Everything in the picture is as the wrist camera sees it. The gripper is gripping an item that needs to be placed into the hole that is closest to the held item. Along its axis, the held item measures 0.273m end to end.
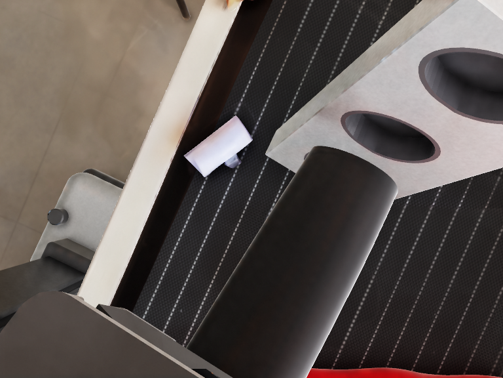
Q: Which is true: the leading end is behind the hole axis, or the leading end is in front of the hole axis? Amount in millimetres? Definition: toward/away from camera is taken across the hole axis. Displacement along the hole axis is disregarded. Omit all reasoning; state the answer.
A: In front, 3.4 mm
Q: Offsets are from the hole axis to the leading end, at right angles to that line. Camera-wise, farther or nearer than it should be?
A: Nearer
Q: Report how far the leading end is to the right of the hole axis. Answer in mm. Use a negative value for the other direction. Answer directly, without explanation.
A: -9.8
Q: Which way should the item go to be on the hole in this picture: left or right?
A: right
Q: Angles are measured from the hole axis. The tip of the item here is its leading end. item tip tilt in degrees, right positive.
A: 7.1
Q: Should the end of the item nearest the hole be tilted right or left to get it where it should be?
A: left
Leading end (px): (353,170)
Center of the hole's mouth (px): (388,137)
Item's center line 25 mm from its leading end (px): (330,213)
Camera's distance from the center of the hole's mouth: 21.2 cm
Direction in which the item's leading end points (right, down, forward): [0.52, -0.79, 0.33]
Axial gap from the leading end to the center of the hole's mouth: 25.5 mm
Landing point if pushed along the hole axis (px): (370,127)
